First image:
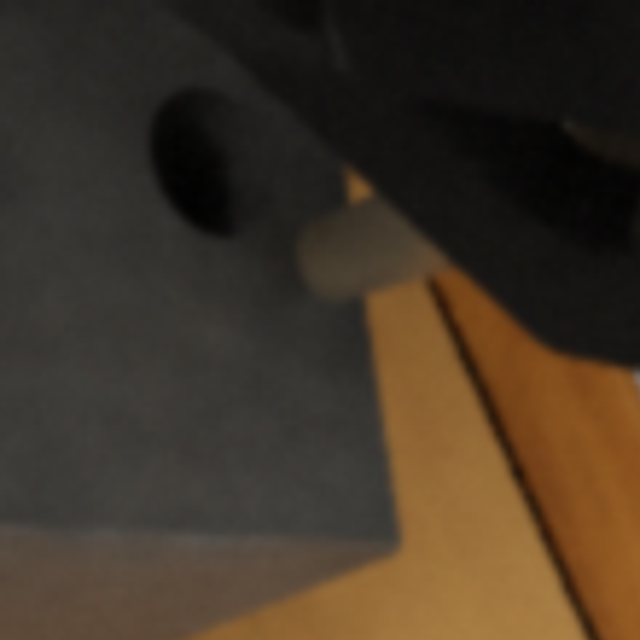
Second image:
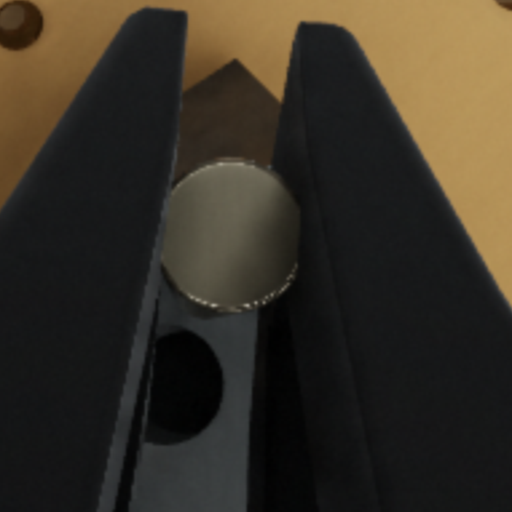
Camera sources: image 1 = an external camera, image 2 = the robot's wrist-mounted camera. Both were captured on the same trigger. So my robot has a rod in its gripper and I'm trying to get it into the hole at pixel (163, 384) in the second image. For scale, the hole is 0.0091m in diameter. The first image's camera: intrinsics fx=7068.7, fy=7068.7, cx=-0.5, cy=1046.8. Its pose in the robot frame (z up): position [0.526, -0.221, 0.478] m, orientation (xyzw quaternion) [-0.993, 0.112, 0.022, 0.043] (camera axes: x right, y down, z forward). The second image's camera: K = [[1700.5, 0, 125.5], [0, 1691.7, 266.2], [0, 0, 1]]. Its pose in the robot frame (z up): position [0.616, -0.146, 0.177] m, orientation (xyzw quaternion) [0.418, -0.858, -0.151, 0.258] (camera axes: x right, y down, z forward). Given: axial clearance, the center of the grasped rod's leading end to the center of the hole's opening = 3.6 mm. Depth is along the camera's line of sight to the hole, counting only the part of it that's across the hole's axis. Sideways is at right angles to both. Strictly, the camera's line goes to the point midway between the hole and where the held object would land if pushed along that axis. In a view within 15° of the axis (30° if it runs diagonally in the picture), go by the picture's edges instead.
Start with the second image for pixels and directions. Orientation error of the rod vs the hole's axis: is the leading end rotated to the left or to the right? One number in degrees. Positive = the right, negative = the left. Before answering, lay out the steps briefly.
Leading end at (205, 285)
30 mm back along its center line: (222, 251)
If it were straight, that would be at (175, 257)
The difference has a component of 46.4 px to the right
At about 18.01 px/mm, that's 46.4 / 18.01 = 2.6 mm
Its back end leans asin(2.6 / 30) = 5° that way, so its leading end points to the left
Answer: -5
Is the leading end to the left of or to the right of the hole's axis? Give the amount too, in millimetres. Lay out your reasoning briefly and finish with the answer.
Leading end at (205, 285), hole at (163, 384)
Gap along the axis ≈ 3.6 mm
Pushed straight in, it lands at (208, 287)
Its miss has a component of 45.1 px to the right
Scale that way ≈ 13.3 px/mm
Offset = 45.1 / 13.3 = 3.4 mm
Answer: 3.4 mm right
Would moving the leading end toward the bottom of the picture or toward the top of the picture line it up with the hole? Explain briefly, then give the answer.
Leading end at (205, 285), hole at (163, 384)
Gap along the axis ≈ 3.6 mm
Pushed straight in, it lands at (208, 287)
Its miss has a component of 96.8 px toward the top of the picture
Scale that way ≈ 13.26 px/mm
Offset = 96.8 / 13.26 = 7.3 mm
Answer: Down
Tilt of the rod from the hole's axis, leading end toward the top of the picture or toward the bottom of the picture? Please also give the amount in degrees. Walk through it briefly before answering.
Leading end at (205, 285)
30 mm back along its center line: (222, 251)
If it were straight, that would be at (175, 257)
The difference has a component of 6.1 px toward the top of the picture
At about 17.89 px/mm, that's 6.1 / 17.89 = 0.3 mm
Its back end leans asin(0.3 / 30) = 1° that way, so its leading end points toward the bottom of the picture
Answer: 1° down
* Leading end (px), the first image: (329, 259)
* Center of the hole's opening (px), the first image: (213, 162)
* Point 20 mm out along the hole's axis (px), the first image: (438, 51)
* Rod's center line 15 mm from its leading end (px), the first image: (496, 200)
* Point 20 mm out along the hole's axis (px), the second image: (138, 386)
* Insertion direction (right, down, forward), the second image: [0.10, 0.06, 0.99]
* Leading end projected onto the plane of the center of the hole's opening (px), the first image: (290, 277)
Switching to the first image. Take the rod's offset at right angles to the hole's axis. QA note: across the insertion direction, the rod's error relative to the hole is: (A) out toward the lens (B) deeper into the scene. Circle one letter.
B
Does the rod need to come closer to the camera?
Yes.
